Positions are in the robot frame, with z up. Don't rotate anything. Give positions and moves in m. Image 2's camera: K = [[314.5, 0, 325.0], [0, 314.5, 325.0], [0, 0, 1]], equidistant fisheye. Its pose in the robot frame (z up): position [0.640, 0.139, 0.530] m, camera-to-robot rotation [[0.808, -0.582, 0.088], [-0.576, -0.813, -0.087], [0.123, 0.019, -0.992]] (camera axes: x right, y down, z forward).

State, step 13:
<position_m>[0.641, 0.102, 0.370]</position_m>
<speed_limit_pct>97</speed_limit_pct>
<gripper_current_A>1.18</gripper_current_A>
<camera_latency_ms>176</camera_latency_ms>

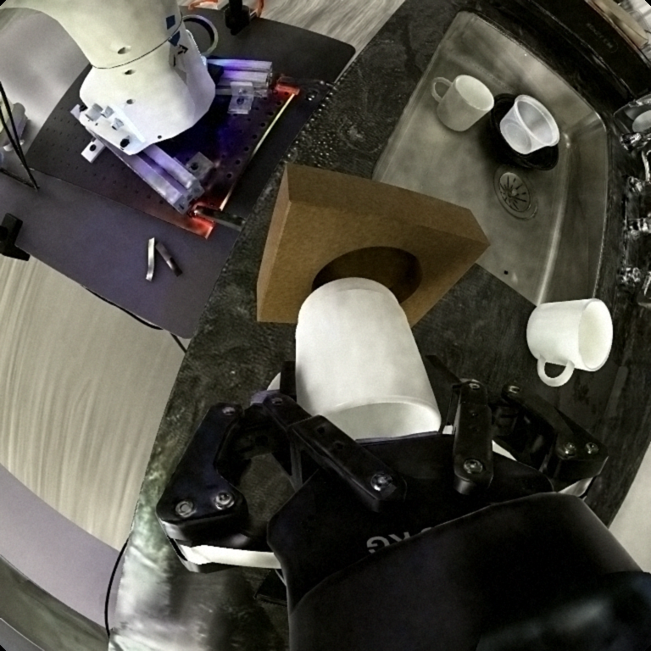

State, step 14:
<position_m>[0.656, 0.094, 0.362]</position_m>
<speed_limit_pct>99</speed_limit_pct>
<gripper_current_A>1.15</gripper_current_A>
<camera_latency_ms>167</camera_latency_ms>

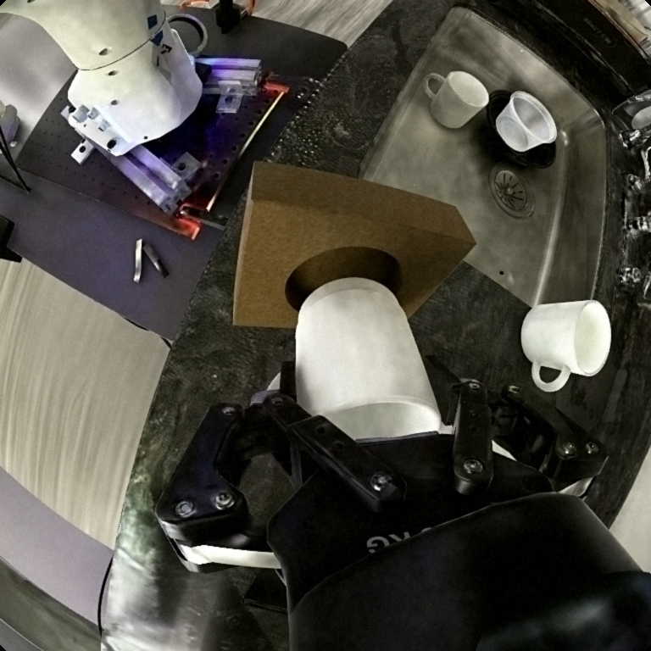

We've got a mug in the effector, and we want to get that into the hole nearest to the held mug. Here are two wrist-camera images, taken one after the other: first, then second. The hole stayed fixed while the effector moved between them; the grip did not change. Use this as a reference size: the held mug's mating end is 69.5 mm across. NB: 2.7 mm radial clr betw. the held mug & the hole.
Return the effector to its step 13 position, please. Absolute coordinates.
[0.641, 0.102, 0.370]
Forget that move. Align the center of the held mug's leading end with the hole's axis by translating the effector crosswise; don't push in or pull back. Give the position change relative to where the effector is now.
[0.002, 0.009, 0.015]
